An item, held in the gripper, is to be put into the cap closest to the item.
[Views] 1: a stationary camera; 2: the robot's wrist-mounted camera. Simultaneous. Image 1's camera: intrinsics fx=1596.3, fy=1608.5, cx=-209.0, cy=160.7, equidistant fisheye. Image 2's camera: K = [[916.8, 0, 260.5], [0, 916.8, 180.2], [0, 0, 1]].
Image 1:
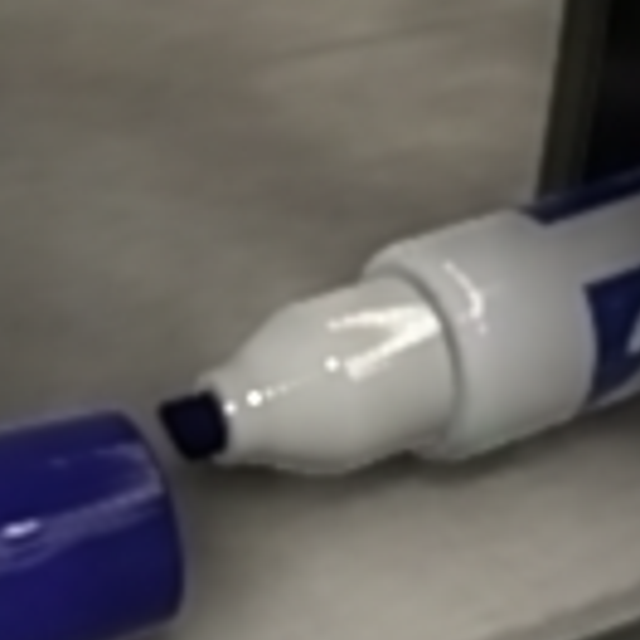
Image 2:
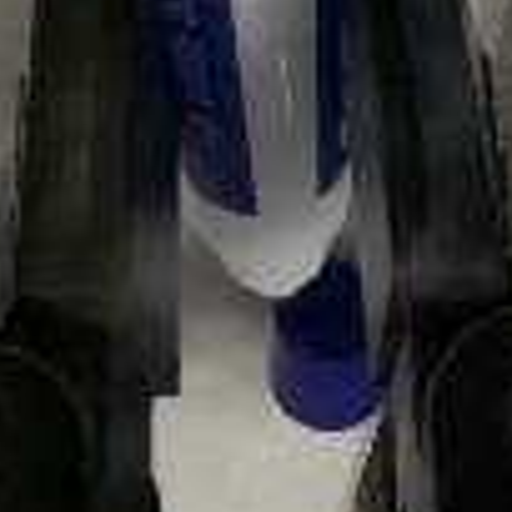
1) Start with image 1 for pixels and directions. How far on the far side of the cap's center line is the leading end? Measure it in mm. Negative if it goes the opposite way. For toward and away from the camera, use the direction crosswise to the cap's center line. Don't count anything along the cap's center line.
4
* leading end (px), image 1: (158, 431)
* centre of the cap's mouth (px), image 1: (137, 516)
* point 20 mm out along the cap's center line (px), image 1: (385, 437)
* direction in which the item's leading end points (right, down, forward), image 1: [-0.96, 0.22, -0.17]
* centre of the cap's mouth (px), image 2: (331, 308)
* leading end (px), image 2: (280, 297)
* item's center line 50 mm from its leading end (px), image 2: (256, 35)
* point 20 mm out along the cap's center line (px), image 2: (333, 233)
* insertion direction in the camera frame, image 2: [0.05, 0.55, 0.83]
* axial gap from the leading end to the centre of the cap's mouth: 5 mm
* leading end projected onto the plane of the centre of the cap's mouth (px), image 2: (281, 312)
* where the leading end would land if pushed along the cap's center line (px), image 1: (100, 448)
